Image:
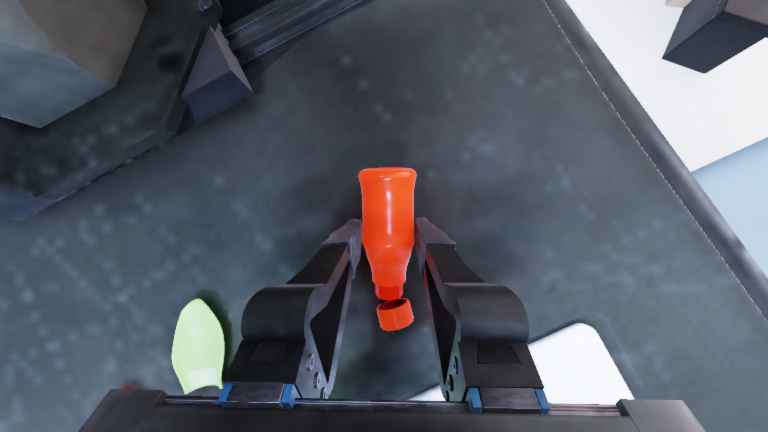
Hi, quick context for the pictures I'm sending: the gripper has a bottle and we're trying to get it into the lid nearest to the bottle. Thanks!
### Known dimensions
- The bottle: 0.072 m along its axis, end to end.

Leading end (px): (389, 293)
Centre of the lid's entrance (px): (392, 304)
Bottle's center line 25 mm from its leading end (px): (388, 253)
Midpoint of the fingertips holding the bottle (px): (387, 226)
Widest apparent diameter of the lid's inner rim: 29 px
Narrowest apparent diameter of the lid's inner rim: 8 px
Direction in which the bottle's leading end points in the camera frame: [0.02, 0.97, 0.22]
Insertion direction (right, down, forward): [0.25, 0.97, -0.02]
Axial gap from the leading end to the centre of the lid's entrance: 7.8 mm
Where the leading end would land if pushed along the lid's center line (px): (392, 307)
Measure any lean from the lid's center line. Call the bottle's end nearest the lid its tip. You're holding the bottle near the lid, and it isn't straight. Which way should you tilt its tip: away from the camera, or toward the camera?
toward
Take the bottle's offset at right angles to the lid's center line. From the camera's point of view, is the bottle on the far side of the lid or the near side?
The near side
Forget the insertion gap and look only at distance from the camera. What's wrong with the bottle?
Too close to the camera.
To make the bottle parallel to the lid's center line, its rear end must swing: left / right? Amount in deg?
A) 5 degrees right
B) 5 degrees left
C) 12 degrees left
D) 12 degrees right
C
